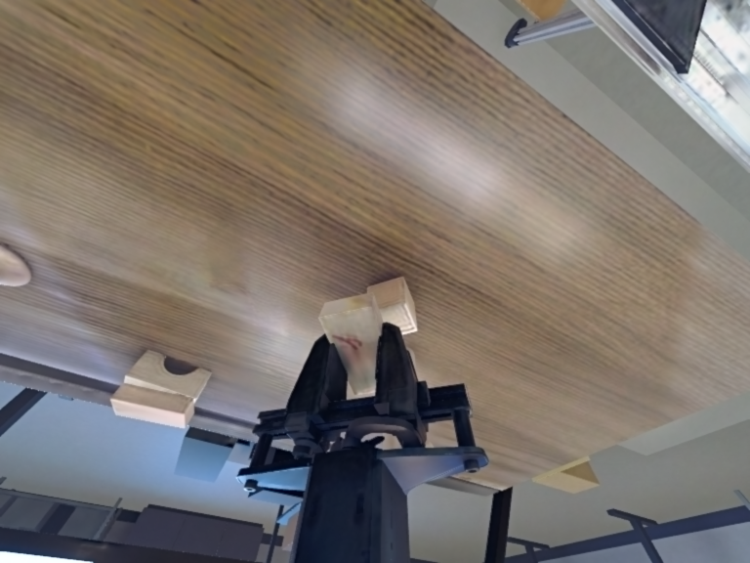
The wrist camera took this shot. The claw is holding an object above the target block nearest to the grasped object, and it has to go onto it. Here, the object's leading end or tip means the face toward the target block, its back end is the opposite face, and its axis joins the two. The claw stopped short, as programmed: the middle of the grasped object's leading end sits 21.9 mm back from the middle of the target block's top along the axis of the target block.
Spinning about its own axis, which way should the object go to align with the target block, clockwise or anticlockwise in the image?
It should go anticlockwise.

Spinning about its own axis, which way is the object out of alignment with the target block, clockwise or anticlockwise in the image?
It's out clockwise.

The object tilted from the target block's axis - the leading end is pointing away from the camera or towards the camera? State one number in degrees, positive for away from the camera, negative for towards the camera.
8

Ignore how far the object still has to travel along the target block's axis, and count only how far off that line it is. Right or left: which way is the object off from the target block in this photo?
It's off to the left.

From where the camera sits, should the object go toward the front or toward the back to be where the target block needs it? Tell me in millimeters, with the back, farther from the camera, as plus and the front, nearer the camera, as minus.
+8.1 mm

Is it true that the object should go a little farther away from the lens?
Yes

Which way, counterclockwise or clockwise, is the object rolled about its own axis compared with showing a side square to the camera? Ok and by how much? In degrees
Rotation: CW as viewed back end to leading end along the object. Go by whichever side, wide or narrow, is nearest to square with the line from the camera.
counterclockwise, 25°

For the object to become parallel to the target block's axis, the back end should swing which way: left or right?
right
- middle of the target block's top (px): [391, 322]
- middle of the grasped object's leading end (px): [364, 338]
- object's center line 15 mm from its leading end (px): [361, 355]
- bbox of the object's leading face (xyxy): [324, 291, 400, 376]
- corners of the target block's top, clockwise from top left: [364, 313], [405, 302], [418, 331], [379, 340]
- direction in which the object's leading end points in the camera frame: [0.07, -0.47, 0.88]
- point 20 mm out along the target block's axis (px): [392, 345]
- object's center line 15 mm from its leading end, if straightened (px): [362, 358]
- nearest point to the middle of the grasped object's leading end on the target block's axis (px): [392, 348]
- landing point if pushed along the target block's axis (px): [366, 313]
